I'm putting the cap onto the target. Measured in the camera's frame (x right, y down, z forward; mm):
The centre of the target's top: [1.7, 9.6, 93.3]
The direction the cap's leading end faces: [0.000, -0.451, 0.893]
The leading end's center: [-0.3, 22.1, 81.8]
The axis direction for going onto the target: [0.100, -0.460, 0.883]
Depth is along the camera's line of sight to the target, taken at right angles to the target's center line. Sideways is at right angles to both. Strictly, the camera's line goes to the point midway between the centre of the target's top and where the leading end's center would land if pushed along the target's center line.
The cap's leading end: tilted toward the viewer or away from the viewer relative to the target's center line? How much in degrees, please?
1 degree away

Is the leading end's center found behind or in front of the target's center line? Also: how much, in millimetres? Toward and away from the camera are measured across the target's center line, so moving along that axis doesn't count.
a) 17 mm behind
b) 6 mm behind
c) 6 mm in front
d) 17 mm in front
b

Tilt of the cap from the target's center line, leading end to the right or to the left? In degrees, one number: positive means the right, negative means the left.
-6
